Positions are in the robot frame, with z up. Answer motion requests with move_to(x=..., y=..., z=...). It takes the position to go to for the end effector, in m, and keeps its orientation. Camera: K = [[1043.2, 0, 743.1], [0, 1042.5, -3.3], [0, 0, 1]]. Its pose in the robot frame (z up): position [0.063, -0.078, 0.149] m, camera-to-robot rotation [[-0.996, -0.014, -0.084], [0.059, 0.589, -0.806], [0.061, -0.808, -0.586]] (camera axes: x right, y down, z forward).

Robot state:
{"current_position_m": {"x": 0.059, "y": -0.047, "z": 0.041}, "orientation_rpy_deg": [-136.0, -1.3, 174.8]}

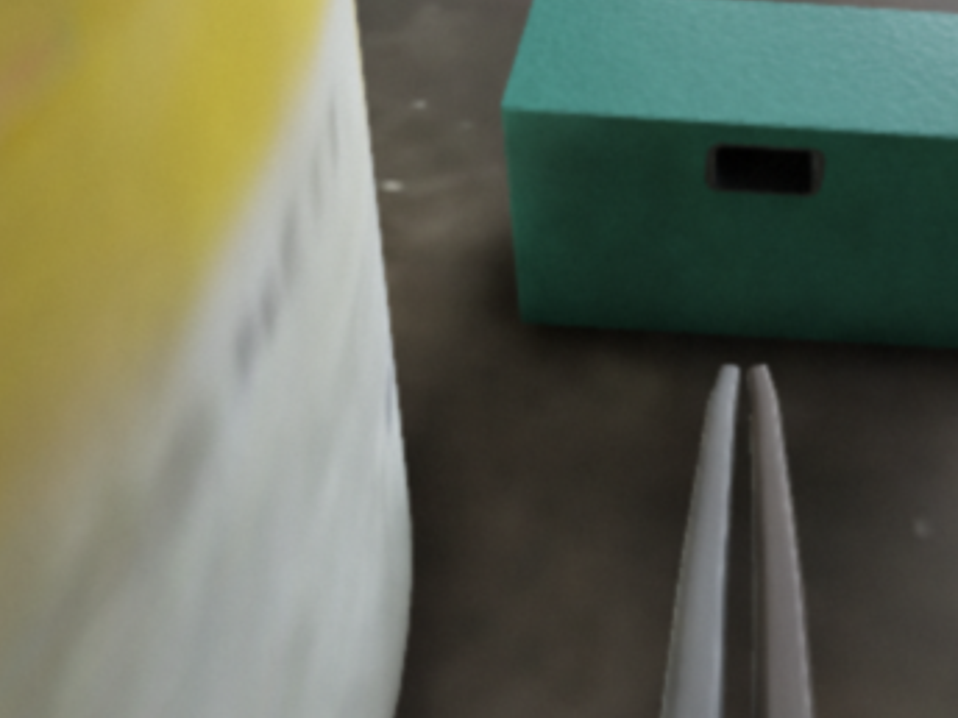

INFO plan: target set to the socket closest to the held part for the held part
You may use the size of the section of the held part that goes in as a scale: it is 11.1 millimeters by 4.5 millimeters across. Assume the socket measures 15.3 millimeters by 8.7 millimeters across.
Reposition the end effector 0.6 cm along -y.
move_to(x=0.059, y=-0.053, z=0.041)
